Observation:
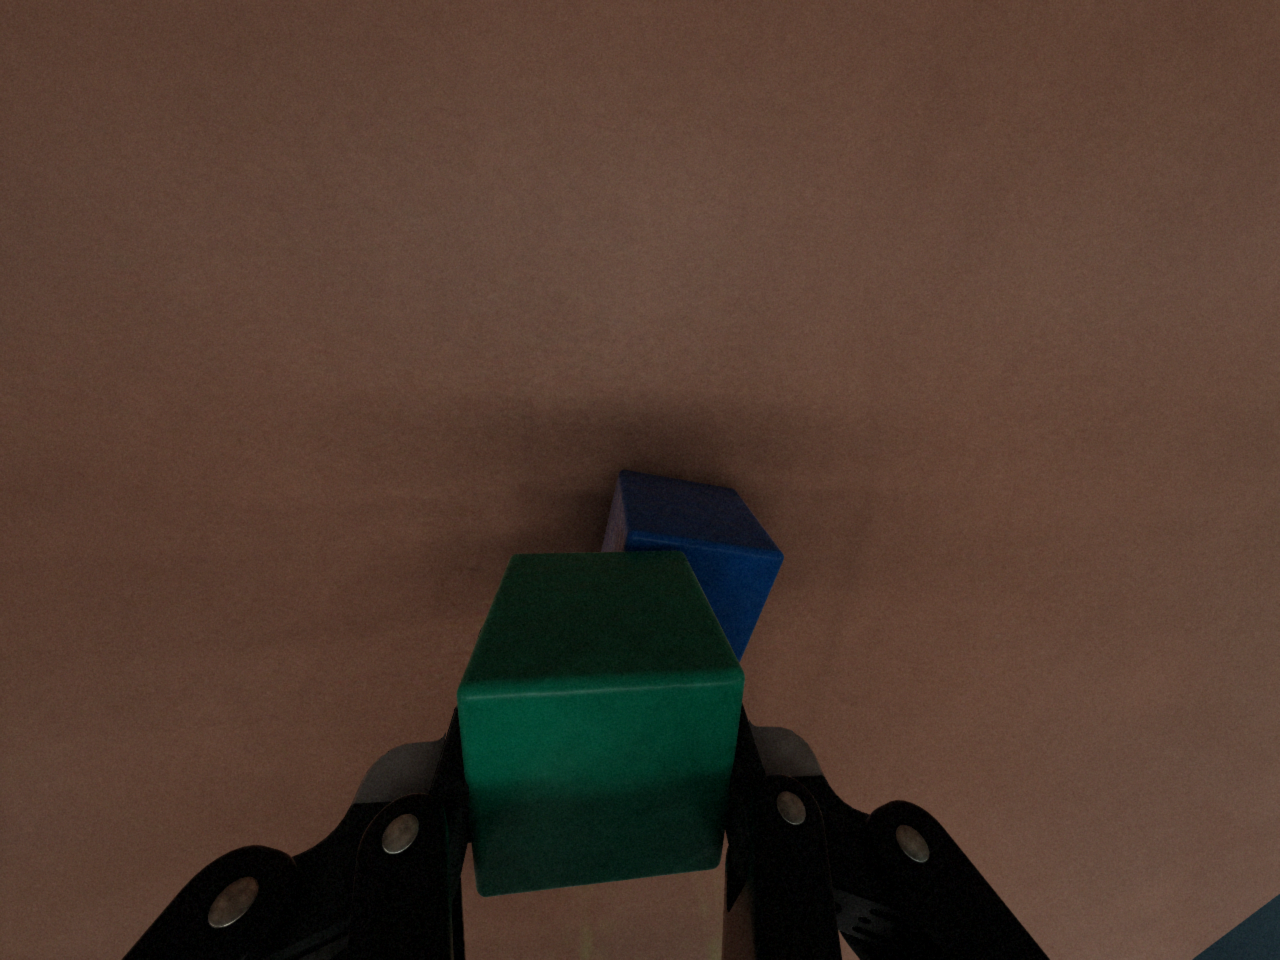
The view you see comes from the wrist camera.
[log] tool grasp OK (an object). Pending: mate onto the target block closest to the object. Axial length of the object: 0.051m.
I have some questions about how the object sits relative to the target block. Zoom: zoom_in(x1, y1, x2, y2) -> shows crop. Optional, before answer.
zoom_in(280, 400, 840, 960)
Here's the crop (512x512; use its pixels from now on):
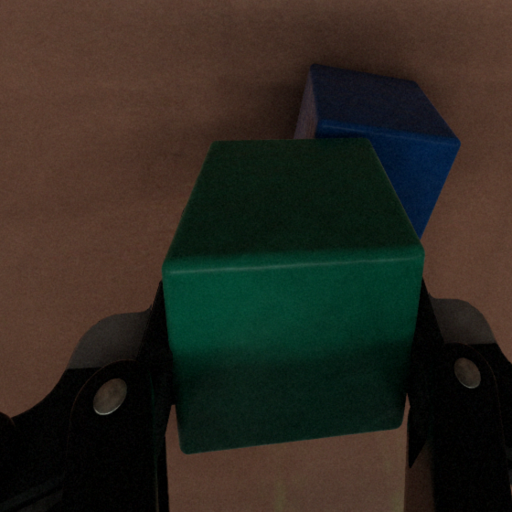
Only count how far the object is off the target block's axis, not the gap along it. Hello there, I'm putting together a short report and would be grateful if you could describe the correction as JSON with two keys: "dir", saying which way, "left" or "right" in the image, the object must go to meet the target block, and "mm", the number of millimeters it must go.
{"dir": "right", "mm": 28.6}
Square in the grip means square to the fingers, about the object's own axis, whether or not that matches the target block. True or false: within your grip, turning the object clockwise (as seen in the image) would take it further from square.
False
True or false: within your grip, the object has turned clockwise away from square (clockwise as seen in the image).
False
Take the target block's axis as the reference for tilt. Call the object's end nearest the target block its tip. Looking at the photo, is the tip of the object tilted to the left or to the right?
To the left.
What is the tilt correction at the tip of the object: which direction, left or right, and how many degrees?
Right, 2.3°
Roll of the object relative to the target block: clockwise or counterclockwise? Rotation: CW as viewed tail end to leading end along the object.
Counterclockwise
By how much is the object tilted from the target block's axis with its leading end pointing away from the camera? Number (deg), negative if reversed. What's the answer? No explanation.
7.2
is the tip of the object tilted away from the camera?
yes
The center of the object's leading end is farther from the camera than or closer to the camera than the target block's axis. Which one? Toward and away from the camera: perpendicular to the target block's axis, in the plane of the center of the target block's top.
Closer
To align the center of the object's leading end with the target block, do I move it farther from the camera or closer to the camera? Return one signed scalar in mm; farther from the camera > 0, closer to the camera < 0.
4.2
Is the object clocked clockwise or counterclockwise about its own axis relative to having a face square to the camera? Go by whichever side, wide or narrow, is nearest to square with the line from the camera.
Clockwise
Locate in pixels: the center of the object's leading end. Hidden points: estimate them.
(291, 205)
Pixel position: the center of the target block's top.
(374, 191)
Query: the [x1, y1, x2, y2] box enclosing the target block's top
[291, 122, 464, 247]
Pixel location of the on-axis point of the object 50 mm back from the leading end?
(297, 358)
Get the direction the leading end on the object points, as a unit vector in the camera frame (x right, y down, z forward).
[-0.12, -0.28, 0.95]
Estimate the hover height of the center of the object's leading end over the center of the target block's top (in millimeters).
4.2 mm
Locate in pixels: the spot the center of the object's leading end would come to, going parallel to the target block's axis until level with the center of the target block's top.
(291, 196)
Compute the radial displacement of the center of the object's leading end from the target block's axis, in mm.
28.9 mm
